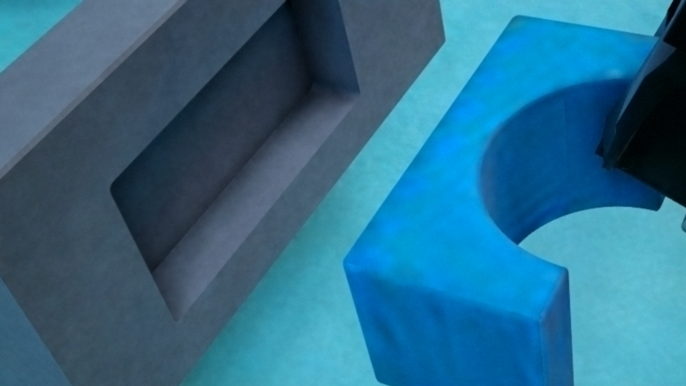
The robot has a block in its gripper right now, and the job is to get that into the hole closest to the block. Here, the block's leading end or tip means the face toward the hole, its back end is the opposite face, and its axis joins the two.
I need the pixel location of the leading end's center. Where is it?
[445, 191]
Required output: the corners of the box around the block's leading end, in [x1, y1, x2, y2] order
[337, 10, 524, 383]
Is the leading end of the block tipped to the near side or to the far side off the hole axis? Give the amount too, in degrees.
1 degree to the near side
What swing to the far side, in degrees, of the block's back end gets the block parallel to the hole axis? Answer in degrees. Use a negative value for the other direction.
-1
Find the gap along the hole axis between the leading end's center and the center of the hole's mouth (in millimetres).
33.8
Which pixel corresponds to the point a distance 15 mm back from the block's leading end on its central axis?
[531, 214]
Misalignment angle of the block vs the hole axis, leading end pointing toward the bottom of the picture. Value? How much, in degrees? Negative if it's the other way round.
0
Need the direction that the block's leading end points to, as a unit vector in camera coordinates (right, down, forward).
[-0.87, -0.26, 0.42]
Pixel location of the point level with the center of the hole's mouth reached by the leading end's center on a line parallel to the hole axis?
[275, 147]
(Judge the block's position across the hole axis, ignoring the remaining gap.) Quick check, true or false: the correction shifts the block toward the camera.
True
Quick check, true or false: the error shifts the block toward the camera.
False
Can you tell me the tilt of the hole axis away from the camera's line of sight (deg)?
55
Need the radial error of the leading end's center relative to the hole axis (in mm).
7.2
